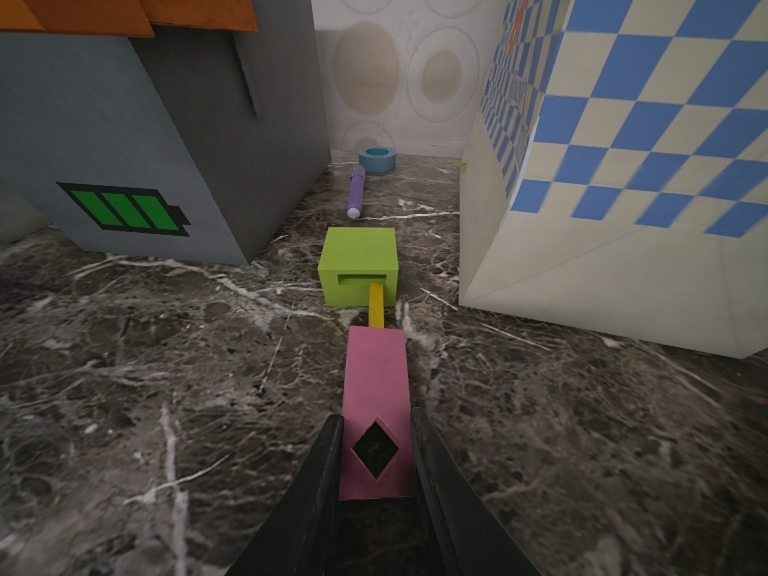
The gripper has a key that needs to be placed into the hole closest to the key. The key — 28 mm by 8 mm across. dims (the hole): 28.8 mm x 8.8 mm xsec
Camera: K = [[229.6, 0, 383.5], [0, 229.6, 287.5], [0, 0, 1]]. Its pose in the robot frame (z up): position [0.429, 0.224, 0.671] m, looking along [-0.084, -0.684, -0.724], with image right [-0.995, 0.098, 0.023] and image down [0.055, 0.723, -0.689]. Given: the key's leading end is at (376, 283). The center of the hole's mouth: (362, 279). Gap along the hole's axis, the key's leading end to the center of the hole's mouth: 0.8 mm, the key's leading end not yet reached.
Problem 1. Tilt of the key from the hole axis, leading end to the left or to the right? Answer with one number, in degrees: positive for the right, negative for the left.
0
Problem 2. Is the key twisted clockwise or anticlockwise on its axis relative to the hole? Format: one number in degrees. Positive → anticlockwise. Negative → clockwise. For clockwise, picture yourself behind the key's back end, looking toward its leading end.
-11
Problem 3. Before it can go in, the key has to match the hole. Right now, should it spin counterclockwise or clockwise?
counterclockwise
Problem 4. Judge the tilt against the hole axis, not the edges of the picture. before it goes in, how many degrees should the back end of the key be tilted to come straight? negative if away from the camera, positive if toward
+6°
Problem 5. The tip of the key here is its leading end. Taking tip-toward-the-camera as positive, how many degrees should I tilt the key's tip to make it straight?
-6 degrees
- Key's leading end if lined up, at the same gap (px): (362, 280)
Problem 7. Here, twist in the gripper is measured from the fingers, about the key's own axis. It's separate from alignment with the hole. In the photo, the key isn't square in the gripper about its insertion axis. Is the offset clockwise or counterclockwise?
Clockwise
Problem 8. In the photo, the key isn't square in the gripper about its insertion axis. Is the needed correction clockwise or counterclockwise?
Counterclockwise
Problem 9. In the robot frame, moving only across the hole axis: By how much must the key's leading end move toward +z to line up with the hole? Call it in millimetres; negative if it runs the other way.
2.6
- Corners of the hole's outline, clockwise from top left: (337, 274), (386, 274), (386, 285), (338, 284)
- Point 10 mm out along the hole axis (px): (361, 292)
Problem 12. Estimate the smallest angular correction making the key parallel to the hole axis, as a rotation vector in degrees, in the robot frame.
[6, 0, 0]
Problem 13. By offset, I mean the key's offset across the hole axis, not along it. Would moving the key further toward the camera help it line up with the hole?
Yes
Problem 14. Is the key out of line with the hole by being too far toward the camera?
No
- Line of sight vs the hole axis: 45°
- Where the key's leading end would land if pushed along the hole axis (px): (376, 282)
